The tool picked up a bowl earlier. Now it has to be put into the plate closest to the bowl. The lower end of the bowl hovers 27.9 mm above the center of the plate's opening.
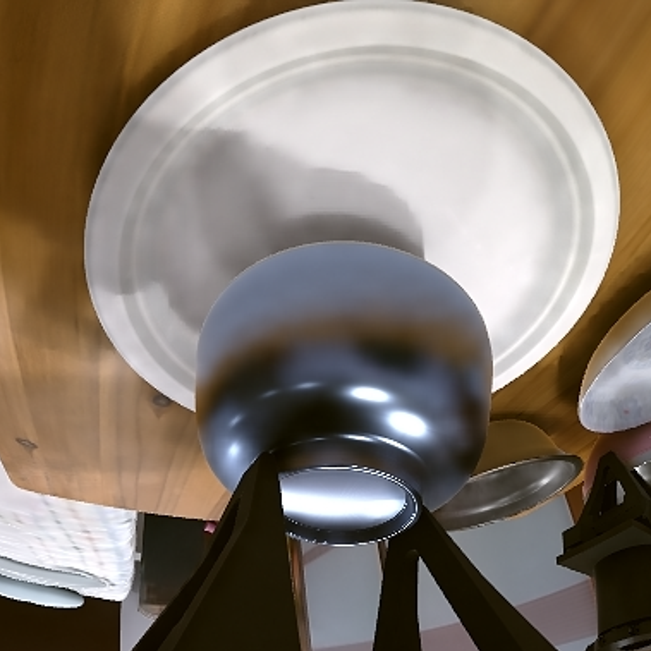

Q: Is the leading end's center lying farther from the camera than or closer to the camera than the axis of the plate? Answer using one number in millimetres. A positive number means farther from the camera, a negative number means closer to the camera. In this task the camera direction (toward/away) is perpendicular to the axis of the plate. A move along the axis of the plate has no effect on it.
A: 6

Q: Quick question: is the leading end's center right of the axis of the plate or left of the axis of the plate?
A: Left

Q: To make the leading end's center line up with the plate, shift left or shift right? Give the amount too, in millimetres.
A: Right, 18 mm

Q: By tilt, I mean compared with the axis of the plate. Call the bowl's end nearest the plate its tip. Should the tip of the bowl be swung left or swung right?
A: It should be swung left.

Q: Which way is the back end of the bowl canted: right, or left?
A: It's canted left.

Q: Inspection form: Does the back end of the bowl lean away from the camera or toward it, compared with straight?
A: The back end leans 12° toward the camera.

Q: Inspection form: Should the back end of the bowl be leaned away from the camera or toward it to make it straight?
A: The back end should be leaned 12° away from the camera.

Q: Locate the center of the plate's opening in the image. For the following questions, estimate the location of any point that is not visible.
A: [374, 303]

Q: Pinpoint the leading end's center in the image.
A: [344, 374]

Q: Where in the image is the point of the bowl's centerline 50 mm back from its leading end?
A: [339, 484]

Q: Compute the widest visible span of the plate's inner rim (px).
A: 480 px

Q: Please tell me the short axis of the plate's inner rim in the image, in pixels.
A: 373 px

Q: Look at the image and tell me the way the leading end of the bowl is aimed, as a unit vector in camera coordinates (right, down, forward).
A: [0.07, -0.61, 0.79]

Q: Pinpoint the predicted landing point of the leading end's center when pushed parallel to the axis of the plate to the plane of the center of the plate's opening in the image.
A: [335, 321]
